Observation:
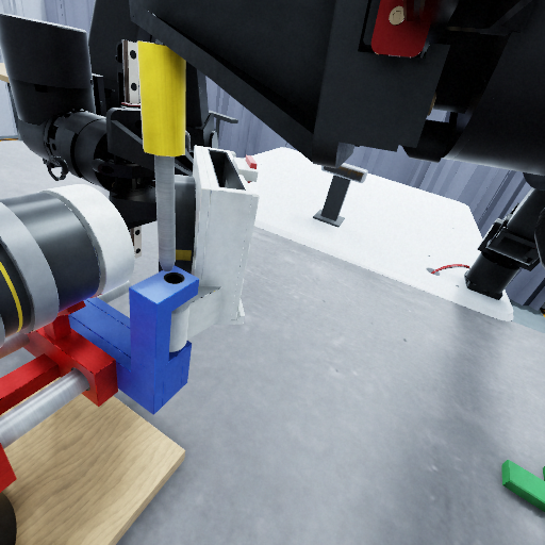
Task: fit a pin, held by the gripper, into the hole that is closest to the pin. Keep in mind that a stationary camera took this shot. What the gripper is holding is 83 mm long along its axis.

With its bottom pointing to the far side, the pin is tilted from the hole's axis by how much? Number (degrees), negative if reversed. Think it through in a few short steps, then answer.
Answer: If it were straight, the pin would be seen about 56° from end-on
It's seen about 58° from end-on
Its back end leans 58 - 56 = 2° to the far side, so its bottom points to the near side
So: -2
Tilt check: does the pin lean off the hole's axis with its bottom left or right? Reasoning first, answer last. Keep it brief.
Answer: Bottom at (167, 269)
50 mm back along its center line: (164, 154)
If it were straight, that would be at (171, 156)
The difference has a component of 7.6 px left
At about 2.9 px/mm, that's 7.6 / 2.9 = 2.6 mm
Its back end leans asin(2.6 / 50) = 3° that way, so its bottom points right
So: right
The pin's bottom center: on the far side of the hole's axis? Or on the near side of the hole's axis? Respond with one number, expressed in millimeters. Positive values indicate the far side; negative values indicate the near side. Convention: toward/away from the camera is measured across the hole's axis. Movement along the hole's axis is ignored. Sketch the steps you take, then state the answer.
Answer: Bottom at (167, 269), hole at (174, 278)
Gap along the axis ≈ 2.7 mm
Pushed straight in, it lands at (167, 274)
Its miss has a component of 3.2 px to the far side
Scale that way ≈ 1.26 px/mm
Offset = 3.2 / 1.26 = 2.5 mm
So: 2.5
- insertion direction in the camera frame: [-0.21, 0.83, 0.52]
